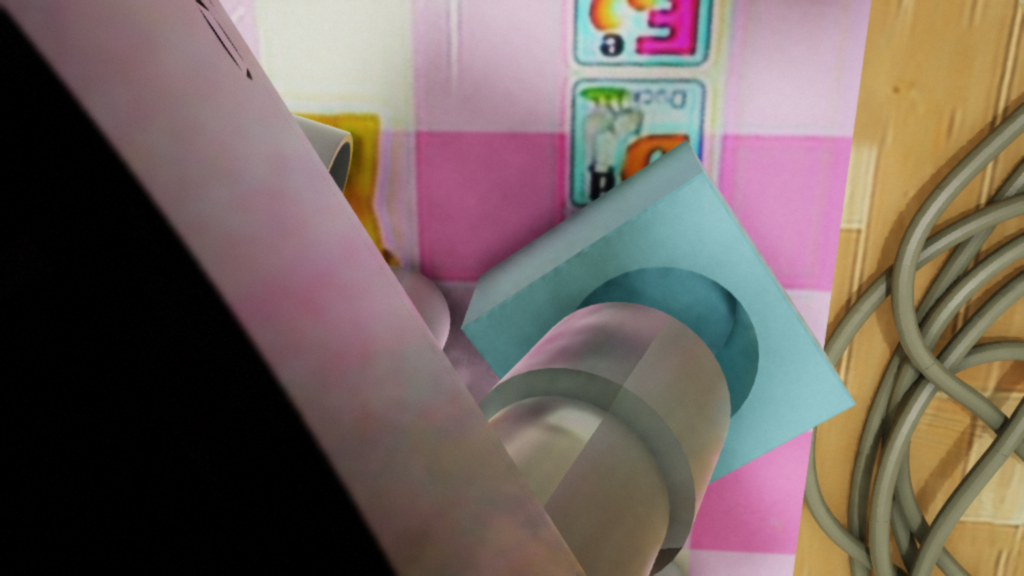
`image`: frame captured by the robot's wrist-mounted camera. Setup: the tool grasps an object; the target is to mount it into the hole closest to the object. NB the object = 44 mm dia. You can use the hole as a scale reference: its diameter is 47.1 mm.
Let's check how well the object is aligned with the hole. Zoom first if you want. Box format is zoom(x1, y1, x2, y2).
zoom(380, 80, 840, 540)
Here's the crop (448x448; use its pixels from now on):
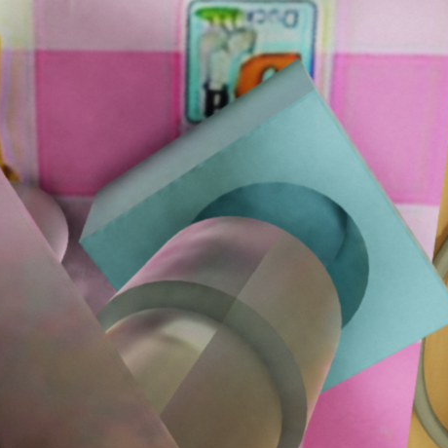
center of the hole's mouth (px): (271, 272)
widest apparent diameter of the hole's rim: 193 px
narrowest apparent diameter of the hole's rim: 174 px
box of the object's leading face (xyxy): [147, 216, 341, 400]
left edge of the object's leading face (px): (147, 309)
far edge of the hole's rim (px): (281, 356)
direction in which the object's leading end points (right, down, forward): [0.38, -0.30, 0.88]
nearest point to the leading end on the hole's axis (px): (278, 318)
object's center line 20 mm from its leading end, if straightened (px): (243, 356)
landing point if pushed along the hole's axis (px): (236, 265)
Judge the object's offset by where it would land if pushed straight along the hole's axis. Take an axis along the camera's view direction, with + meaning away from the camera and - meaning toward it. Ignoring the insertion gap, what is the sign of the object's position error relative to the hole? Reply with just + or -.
-
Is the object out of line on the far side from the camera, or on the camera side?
On the camera side, 3 mm.
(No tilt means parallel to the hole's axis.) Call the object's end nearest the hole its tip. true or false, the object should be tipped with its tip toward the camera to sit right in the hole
true
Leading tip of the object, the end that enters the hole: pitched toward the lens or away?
Away
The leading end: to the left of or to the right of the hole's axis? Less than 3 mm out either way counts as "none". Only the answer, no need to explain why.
left
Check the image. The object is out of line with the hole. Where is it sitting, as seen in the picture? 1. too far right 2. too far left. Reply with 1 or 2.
2
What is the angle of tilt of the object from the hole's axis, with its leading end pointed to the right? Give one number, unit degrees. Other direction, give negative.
16.9
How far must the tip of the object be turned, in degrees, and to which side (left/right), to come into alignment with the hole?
16.9 degrees, left
